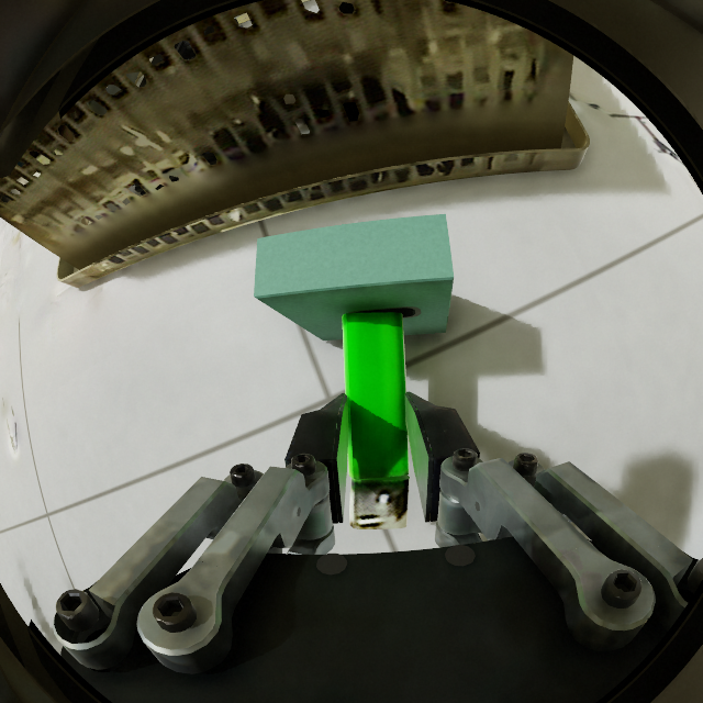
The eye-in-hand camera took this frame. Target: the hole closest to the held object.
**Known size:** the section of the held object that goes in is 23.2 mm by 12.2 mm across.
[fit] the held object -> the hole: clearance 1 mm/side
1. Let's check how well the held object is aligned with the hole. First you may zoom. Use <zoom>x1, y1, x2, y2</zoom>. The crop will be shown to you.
<zoom>200, 200, 530, 530</zoom>
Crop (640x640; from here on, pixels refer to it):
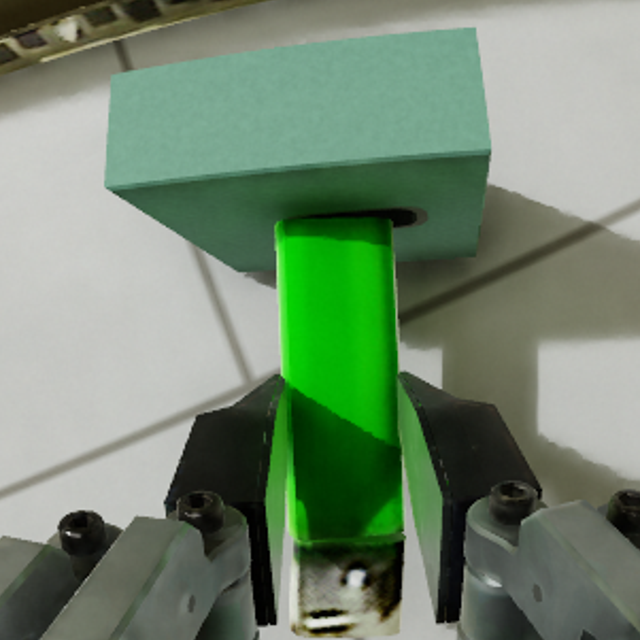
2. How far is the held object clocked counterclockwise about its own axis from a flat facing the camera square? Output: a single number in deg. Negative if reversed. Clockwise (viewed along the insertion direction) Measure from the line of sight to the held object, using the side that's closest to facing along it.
-9
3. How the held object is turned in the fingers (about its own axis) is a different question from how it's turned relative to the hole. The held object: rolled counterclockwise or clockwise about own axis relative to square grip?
Clockwise
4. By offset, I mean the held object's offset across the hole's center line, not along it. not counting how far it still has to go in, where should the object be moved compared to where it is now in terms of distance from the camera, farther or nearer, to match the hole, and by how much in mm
farther, 6 mm
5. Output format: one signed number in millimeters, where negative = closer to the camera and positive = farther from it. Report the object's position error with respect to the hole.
-6
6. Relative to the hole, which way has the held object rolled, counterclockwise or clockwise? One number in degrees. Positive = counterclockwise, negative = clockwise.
-18
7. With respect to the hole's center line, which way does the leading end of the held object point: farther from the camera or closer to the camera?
Closer
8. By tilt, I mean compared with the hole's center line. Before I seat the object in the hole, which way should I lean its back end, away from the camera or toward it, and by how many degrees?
Toward the camera, by 6 degrees.
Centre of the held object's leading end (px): [333, 223]
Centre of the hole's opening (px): [356, 221]
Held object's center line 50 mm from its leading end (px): [341, 474]
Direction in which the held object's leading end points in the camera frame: [-0.03, -1.00, 0.07]
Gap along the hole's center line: 2 mm
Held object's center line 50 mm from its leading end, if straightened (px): [341, 478]
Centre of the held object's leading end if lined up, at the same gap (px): [357, 230]
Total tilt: 6 deg
